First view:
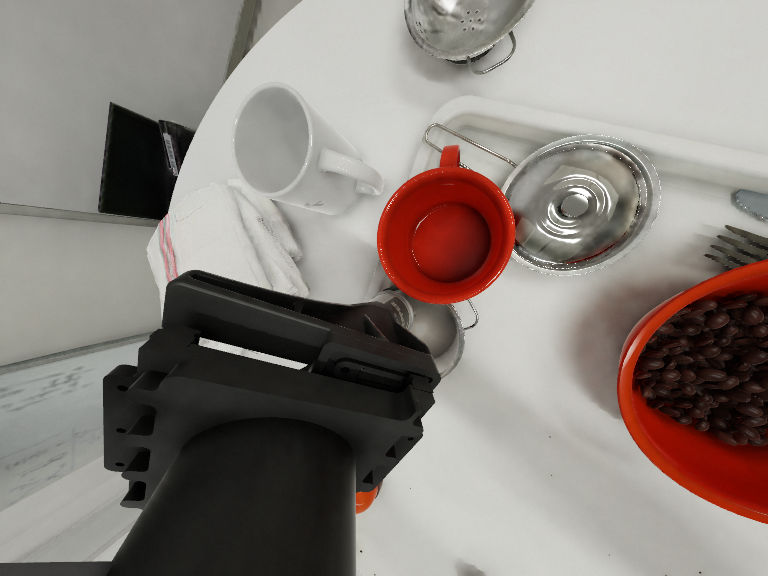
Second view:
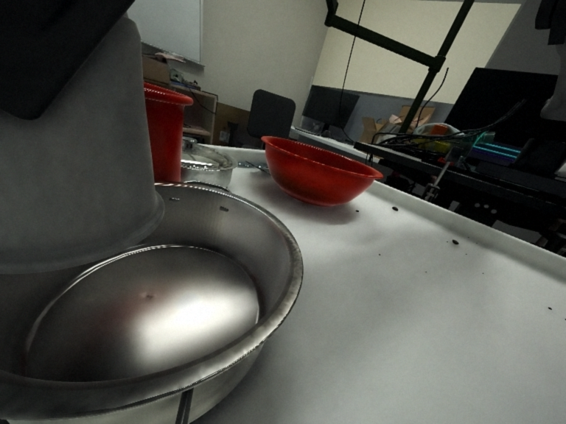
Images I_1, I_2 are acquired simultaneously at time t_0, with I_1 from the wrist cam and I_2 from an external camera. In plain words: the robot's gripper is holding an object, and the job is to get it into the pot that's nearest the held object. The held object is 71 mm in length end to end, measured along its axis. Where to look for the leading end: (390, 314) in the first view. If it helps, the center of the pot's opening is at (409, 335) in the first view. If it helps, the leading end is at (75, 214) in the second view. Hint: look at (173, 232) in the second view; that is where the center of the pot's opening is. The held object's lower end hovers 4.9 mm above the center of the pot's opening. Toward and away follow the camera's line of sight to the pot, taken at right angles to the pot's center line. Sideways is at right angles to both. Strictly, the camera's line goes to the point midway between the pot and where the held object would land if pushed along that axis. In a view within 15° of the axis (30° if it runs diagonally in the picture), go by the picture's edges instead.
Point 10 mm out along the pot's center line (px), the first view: (406, 338)
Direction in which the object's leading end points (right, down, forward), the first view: [0.42, -0.18, 0.89]
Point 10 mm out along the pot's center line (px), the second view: (175, 208)
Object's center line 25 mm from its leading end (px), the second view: (49, 128)
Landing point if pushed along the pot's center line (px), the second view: (78, 227)
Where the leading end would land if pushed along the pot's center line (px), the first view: (392, 313)

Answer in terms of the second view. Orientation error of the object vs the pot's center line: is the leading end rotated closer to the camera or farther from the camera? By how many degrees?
Farther, 5 degrees

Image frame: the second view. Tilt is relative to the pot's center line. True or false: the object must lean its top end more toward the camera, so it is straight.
False

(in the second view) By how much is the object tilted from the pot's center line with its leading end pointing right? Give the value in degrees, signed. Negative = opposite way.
3

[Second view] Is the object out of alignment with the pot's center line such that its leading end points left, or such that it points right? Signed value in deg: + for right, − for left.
3

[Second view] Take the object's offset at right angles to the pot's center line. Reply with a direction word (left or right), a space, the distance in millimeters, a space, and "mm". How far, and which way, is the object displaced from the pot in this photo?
left 25.2 mm

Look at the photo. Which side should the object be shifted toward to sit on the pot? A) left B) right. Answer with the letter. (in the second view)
B
